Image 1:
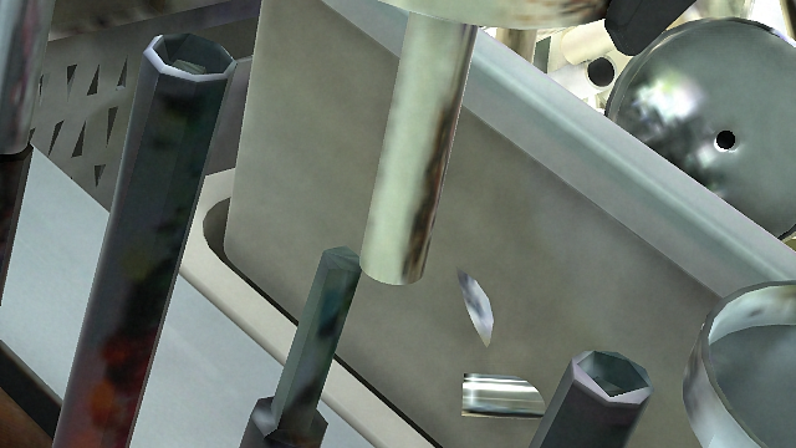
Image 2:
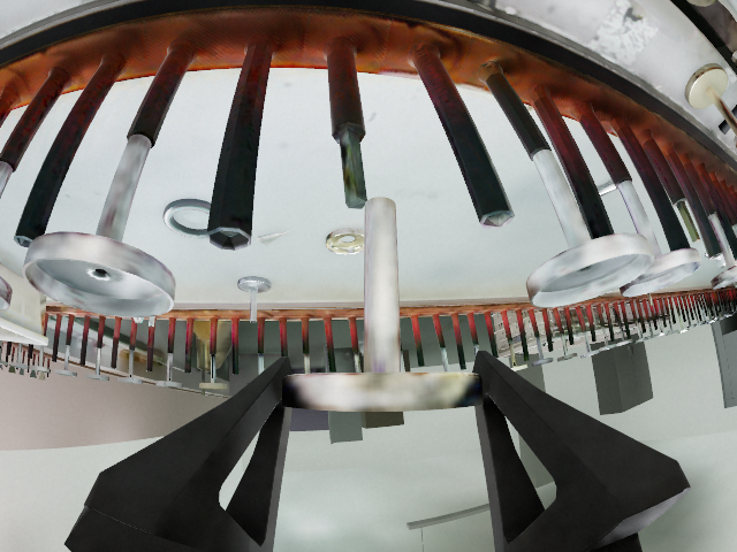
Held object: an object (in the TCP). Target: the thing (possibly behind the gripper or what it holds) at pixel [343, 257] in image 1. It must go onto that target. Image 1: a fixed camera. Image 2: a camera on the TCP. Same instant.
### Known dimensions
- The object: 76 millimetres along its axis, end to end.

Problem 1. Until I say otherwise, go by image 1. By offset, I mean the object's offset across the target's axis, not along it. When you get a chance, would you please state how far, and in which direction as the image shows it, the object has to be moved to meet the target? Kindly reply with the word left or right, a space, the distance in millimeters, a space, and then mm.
left 9.2 mm

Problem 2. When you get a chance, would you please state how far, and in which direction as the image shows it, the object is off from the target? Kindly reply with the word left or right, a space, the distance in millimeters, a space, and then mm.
right 9.2 mm

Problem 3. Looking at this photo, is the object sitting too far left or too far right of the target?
It's sitting too far right.

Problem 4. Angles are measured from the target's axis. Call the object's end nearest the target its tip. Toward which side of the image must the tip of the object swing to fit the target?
Left

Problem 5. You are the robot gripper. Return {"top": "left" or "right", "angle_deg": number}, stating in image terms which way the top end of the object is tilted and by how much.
{"top": "left", "angle_deg": 5}

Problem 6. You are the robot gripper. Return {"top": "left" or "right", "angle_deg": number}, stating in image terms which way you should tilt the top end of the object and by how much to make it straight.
{"top": "right", "angle_deg": 5}

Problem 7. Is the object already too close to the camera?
Yes

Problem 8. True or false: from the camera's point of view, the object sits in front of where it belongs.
True
